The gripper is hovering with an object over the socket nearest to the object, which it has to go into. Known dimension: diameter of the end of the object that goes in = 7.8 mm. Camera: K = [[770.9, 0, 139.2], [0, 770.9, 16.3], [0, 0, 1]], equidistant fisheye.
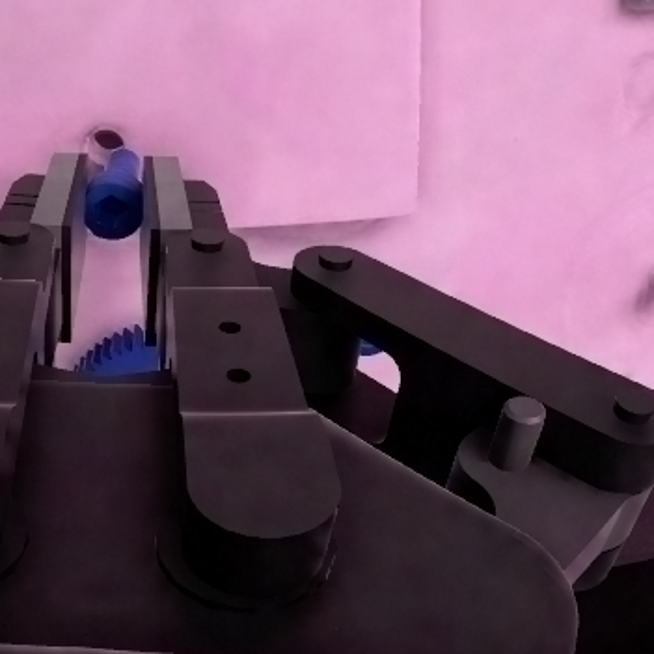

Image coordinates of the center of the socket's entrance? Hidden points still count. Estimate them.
[105, 147]
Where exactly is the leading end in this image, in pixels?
[123, 164]
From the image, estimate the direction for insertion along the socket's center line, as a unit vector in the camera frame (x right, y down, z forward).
[0.05, -0.12, 0.99]
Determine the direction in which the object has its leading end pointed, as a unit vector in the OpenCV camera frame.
[0.07, -0.17, 0.98]
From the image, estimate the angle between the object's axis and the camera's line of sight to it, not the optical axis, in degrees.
21 degrees
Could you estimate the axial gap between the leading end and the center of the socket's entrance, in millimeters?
5.3 mm
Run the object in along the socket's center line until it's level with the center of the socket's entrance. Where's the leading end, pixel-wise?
[125, 157]
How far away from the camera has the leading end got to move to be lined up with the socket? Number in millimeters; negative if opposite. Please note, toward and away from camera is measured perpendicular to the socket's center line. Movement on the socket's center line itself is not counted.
-0.9
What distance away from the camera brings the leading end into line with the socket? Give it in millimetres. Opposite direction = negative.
-0.9
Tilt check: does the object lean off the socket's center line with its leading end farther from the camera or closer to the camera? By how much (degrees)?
Closer, 3 degrees
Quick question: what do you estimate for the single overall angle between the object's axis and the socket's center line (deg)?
3 degrees
